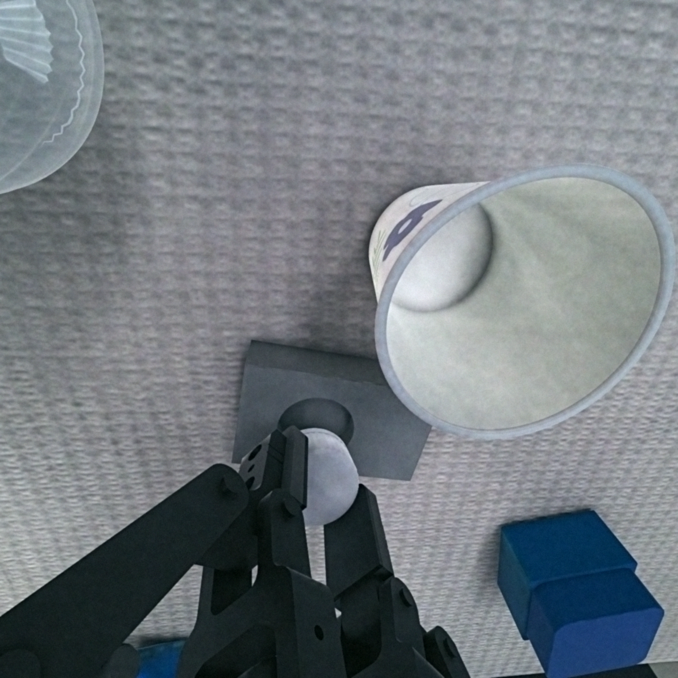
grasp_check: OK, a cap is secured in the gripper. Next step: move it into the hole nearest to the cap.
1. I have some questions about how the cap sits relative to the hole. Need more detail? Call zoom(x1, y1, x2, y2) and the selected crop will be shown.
zoom(220, 350, 410, 540)
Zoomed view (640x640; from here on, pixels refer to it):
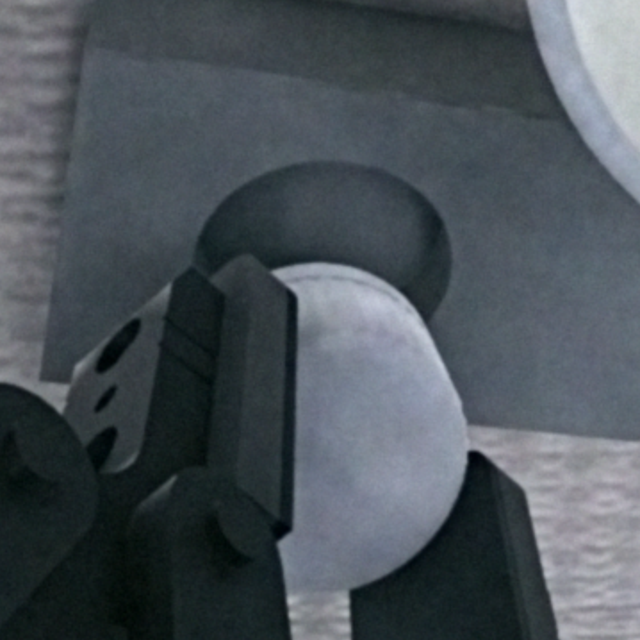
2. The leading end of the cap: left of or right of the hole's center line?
left
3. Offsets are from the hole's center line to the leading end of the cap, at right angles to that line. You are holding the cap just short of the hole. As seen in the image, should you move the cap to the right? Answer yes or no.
Yes
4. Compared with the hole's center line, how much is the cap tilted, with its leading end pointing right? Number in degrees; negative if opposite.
-7.8
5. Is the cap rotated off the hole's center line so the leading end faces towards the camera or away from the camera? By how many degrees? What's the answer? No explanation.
away, 14.7°
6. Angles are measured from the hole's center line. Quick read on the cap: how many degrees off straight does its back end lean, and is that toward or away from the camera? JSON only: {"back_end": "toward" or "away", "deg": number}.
{"back_end": "toward", "deg": 14.7}
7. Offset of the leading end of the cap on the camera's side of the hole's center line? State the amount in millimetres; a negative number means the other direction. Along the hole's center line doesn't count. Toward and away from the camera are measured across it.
-2
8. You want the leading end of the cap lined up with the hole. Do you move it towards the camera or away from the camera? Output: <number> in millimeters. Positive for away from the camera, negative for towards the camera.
-2
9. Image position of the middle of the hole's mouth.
(323, 269)
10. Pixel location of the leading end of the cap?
(306, 387)
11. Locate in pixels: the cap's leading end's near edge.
(296, 263)
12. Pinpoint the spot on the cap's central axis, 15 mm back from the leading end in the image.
(327, 455)
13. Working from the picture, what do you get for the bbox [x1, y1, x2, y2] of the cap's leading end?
[173, 262, 433, 507]
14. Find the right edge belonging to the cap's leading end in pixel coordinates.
(435, 369)
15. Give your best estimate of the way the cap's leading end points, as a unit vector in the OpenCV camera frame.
[-0.22, -0.18, 0.96]
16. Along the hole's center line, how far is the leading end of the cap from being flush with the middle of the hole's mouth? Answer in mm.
19 mm
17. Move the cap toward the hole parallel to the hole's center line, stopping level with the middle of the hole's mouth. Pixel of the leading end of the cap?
(303, 281)
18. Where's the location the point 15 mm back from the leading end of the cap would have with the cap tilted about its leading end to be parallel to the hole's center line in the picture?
(309, 486)
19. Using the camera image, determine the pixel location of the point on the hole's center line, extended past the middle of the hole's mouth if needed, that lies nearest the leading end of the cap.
(328, 373)
